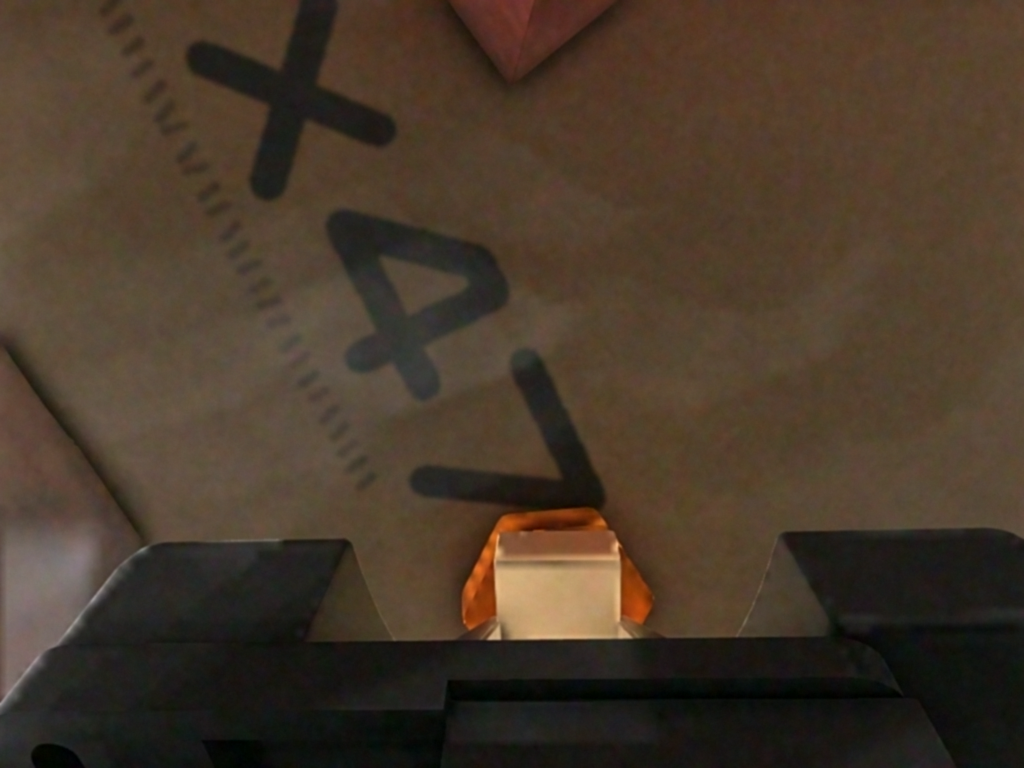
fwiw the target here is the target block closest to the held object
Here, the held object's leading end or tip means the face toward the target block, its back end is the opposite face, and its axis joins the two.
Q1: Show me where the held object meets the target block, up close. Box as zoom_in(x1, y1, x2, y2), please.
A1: zoom_in(370, 388, 750, 768)
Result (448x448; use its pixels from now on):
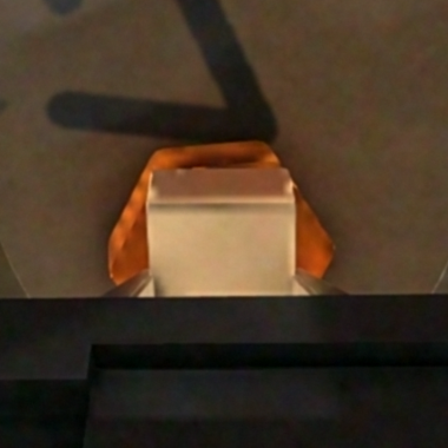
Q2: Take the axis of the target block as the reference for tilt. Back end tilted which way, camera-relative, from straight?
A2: Away from the camera.
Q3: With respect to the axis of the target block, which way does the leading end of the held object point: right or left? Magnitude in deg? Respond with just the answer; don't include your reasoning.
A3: 9.8° right
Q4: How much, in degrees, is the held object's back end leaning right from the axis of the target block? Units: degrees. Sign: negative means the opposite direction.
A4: -9.8
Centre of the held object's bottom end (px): (222, 287)
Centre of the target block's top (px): (224, 262)
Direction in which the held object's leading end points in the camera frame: [0.05, -0.23, 0.97]
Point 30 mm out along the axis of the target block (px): (250, 337)
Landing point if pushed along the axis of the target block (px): (214, 262)
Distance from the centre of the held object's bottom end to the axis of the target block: 2.3 mm
